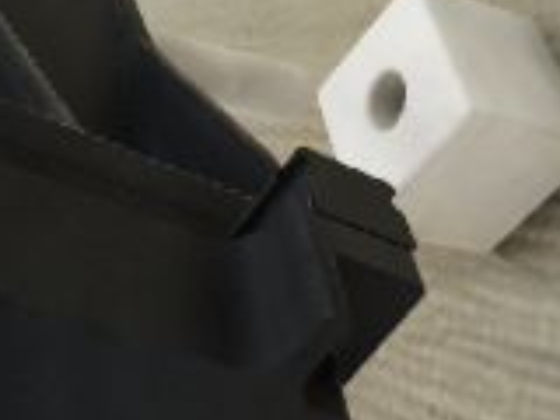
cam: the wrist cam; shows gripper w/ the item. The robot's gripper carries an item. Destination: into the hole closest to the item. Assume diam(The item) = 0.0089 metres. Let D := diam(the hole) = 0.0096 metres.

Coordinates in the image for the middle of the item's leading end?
(292, 94)
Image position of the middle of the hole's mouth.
(383, 99)
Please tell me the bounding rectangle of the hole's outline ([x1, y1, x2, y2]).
[364, 67, 403, 131]
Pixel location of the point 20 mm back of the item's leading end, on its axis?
(195, 72)
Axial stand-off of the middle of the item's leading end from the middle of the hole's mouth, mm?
15.5 mm
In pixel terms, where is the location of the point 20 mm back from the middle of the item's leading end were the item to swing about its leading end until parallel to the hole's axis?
(182, 66)
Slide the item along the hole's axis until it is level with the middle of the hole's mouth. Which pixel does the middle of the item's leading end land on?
(370, 114)
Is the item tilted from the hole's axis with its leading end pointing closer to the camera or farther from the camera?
Farther
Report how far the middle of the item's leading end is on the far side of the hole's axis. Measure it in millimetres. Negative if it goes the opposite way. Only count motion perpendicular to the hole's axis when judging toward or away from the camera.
2.6
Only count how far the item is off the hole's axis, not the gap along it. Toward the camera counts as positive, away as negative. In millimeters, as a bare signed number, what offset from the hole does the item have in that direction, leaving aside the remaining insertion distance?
-2.6
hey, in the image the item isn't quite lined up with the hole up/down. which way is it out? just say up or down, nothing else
down
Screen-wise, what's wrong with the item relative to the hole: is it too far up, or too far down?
It's too far down on the screen.
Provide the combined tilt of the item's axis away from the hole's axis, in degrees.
11 deg
